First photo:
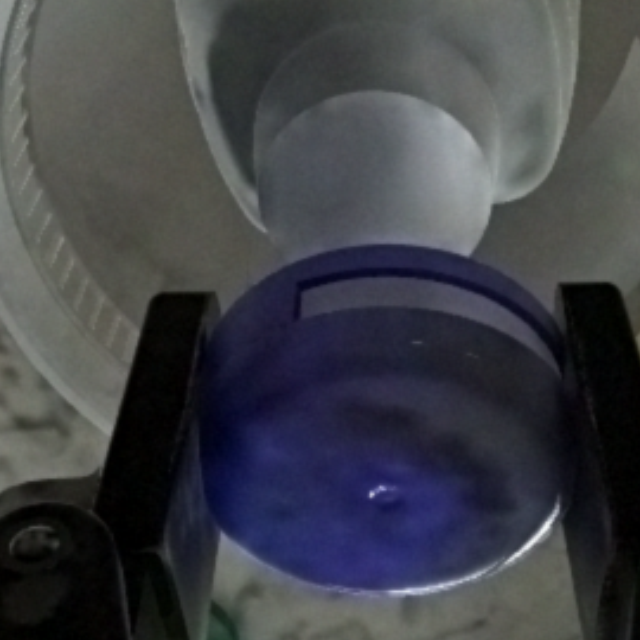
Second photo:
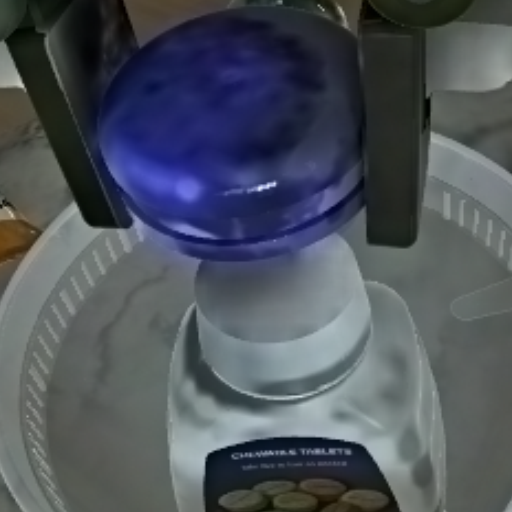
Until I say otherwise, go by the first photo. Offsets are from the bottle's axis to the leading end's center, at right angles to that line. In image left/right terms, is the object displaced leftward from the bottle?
No
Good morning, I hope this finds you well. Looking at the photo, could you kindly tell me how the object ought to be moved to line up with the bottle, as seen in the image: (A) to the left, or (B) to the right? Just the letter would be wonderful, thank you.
A
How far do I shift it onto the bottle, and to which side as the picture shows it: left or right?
2.0 mm to the left
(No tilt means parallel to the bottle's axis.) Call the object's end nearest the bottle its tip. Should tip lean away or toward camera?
away
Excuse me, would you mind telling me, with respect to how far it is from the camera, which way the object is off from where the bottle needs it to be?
Too far from the camera
